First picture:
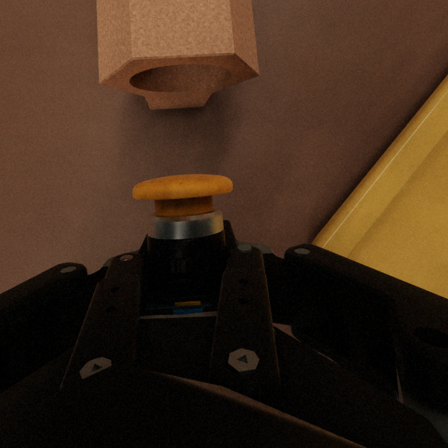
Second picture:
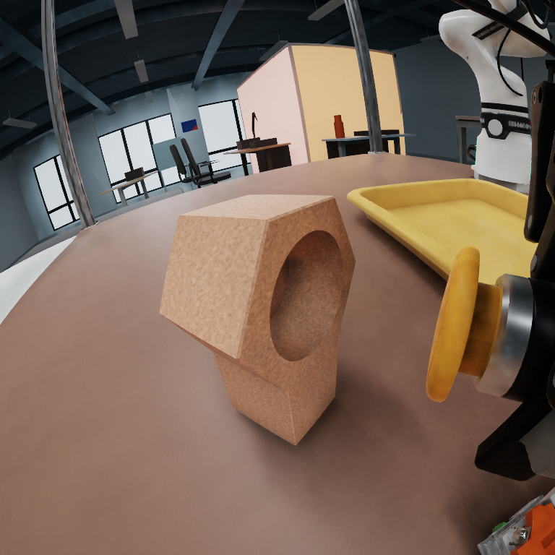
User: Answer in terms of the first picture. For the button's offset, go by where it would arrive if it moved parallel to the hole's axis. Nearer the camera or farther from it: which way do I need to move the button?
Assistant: Farther from it.
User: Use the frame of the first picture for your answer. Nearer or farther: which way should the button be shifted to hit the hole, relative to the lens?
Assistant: Farther
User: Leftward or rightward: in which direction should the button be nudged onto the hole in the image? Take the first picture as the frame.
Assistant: Rightward
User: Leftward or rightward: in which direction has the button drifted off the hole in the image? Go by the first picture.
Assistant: Leftward
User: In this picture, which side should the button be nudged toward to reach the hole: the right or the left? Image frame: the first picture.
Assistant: It should be nudged toward the right.
